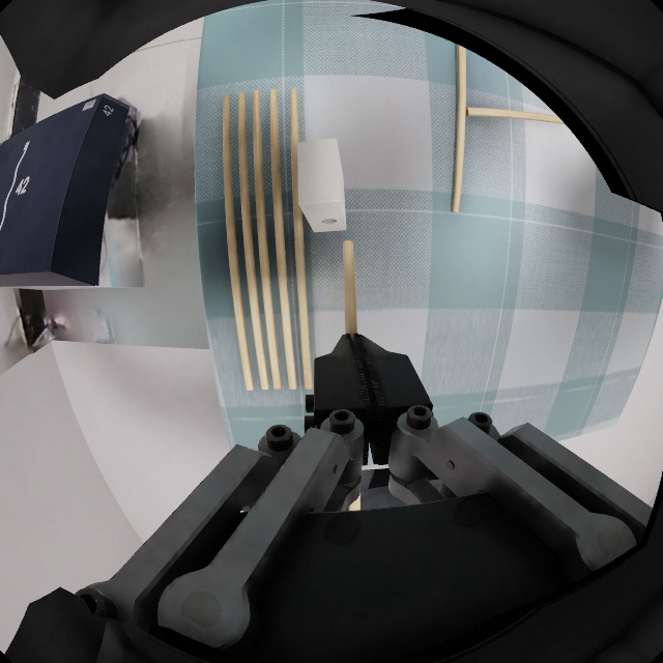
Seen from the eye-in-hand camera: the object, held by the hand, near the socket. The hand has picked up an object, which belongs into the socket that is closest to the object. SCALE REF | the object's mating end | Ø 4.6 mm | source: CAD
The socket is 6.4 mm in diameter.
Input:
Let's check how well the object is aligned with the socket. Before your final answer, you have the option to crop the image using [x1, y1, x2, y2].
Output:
[280, 170, 430, 320]
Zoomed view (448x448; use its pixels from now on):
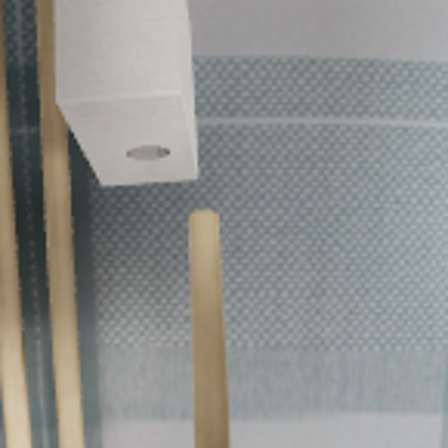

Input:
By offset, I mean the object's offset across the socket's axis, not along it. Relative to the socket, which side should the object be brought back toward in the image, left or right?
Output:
Left

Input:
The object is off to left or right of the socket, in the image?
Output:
Right

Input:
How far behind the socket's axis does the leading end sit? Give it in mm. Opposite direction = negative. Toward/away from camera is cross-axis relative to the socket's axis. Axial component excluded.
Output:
-4.4

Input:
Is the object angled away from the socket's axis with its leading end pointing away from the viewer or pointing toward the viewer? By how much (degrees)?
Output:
toward, 1°

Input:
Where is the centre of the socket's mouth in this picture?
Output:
(148, 153)

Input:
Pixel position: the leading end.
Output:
(203, 211)

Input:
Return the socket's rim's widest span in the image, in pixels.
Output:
44 px

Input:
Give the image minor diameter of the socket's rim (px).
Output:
14 px

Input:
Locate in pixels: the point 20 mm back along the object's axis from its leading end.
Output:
(209, 352)

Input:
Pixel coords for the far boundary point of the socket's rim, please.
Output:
(149, 160)

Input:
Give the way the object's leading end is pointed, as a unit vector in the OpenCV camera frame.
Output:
[-0.03, -1.00, -0.04]

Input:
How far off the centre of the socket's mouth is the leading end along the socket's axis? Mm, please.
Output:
10.7 mm

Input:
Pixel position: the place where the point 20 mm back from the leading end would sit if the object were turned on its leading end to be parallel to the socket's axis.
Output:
(210, 352)

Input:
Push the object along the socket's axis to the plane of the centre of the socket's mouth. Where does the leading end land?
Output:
(199, 140)
